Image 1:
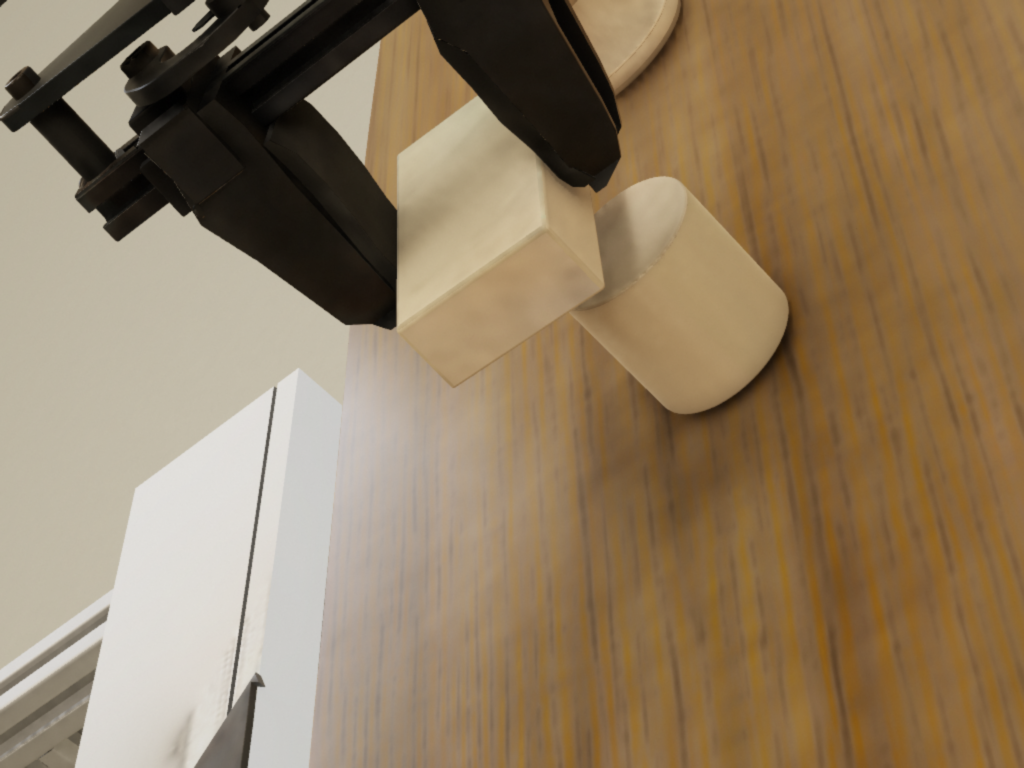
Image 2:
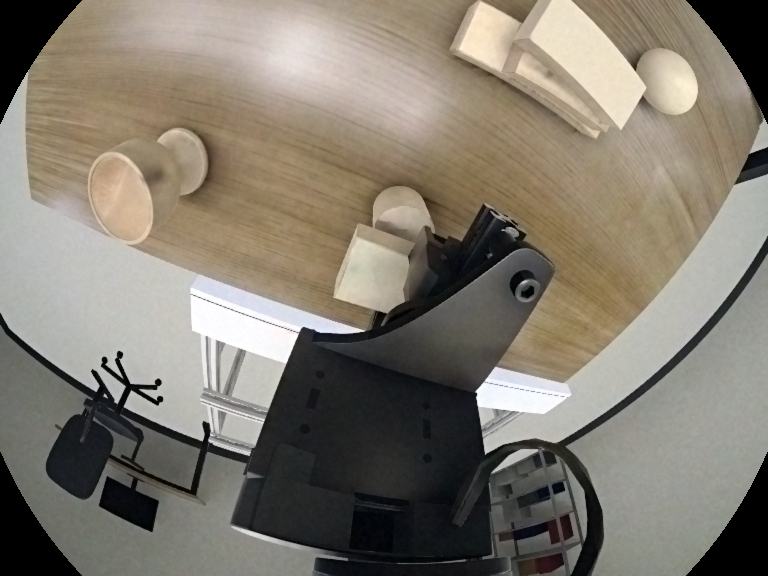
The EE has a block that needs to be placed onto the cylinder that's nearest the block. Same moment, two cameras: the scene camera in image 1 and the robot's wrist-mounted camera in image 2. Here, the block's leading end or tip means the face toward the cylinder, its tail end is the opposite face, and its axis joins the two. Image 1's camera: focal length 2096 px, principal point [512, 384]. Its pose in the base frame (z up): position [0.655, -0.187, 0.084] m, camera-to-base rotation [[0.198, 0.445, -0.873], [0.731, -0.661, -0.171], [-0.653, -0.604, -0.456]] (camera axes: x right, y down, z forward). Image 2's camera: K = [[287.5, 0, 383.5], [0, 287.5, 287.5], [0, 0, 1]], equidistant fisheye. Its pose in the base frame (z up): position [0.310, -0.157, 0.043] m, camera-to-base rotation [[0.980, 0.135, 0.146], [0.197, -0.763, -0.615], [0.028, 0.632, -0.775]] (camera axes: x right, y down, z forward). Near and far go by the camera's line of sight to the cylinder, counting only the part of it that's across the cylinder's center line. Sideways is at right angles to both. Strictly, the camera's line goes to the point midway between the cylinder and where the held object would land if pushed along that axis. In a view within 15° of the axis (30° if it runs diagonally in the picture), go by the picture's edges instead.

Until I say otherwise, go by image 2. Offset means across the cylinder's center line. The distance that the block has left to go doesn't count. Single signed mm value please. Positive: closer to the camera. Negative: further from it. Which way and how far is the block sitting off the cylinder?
-13
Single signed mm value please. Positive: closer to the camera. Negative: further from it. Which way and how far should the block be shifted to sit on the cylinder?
13
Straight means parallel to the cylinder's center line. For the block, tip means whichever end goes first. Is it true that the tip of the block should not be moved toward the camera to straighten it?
No
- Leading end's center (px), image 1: [519, 244]
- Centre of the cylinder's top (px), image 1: [618, 241]
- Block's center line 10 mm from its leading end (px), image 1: [482, 204]
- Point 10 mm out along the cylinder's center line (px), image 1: [581, 203]
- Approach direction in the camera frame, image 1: [0.65, 0.60, 0.46]
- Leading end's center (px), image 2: [410, 273]
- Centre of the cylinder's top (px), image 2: [404, 234]
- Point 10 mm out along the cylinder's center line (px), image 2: [406, 245]
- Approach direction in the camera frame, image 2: [-0.03, -0.63, 0.77]
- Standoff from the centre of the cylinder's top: 14 mm
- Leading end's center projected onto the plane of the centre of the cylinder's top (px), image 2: [407, 256]
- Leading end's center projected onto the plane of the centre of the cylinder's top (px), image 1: [574, 297]
